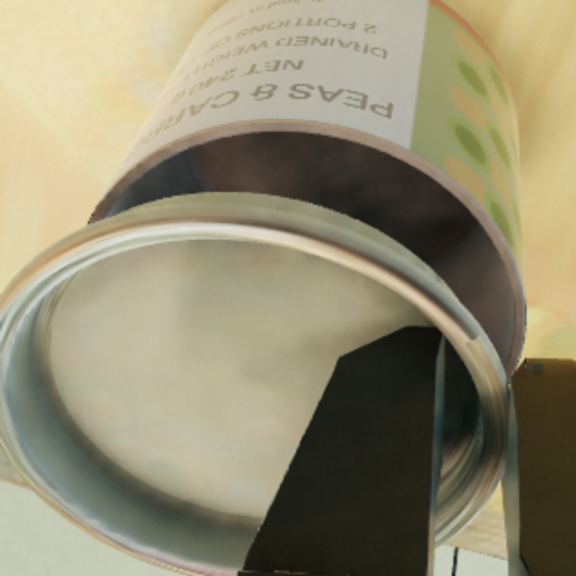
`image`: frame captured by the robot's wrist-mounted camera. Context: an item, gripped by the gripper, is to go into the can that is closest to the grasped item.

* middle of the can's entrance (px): (302, 321)
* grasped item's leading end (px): (261, 377)
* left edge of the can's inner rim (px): (86, 270)
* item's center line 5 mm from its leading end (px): (254, 404)
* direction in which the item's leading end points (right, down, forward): [0.02, -0.61, 0.79]
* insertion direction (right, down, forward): [0.02, -0.57, 0.82]
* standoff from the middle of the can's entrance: 13.1 mm
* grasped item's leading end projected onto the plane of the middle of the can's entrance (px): (277, 315)
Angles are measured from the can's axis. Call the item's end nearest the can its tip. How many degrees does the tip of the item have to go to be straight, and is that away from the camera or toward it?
3°, away from the camera
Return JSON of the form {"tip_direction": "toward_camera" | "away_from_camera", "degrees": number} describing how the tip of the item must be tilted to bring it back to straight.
{"tip_direction": "away_from_camera", "degrees": 3}
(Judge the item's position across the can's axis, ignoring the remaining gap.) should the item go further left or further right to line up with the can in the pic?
further right
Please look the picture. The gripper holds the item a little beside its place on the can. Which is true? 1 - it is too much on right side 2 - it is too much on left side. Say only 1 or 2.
2
